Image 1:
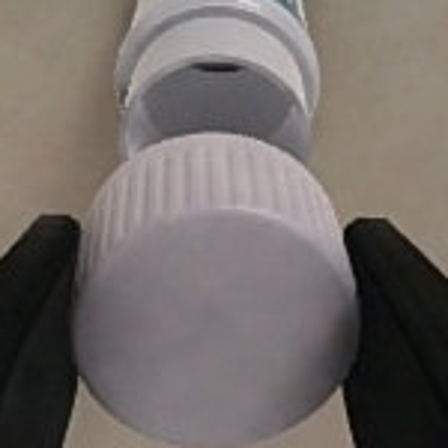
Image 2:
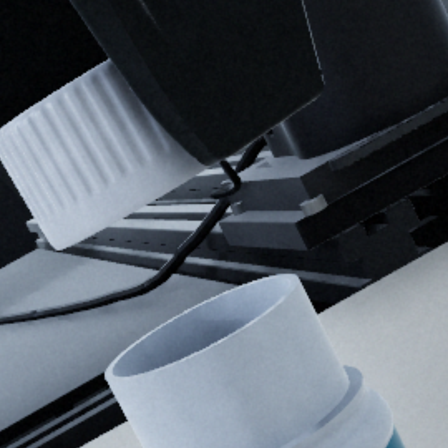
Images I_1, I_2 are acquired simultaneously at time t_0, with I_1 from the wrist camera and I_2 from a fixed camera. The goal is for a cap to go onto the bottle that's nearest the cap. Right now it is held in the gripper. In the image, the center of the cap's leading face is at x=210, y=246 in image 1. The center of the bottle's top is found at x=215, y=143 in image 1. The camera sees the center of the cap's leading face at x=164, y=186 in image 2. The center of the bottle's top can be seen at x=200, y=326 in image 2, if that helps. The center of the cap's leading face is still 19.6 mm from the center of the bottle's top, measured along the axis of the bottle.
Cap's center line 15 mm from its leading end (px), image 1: x=215, y=319
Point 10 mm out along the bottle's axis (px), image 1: x=213, y=177
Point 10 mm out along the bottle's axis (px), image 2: x=168, y=264
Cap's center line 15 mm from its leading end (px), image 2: x=109, y=92
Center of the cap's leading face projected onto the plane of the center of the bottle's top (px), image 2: x=226, y=308
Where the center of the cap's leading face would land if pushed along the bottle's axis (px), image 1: x=213, y=172
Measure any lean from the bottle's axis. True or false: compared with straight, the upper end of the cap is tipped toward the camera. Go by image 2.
False
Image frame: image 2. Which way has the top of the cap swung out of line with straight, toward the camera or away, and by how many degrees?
Away from the camera, 2°
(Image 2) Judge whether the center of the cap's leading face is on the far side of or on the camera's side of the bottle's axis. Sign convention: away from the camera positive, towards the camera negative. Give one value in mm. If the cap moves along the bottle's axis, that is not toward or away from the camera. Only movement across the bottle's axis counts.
2.6
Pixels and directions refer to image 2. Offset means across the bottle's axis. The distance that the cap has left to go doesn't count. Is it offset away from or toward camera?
Away
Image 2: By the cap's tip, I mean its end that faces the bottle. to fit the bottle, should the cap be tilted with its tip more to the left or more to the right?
left
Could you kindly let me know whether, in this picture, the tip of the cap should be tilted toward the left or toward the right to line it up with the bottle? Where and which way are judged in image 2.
The tip should be tilted toward the left.
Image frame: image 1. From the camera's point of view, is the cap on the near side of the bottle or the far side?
The far side.
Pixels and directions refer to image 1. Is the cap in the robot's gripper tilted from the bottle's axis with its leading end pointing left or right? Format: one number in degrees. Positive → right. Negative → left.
-4
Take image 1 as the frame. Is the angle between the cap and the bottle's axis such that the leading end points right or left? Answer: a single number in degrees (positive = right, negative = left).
-4
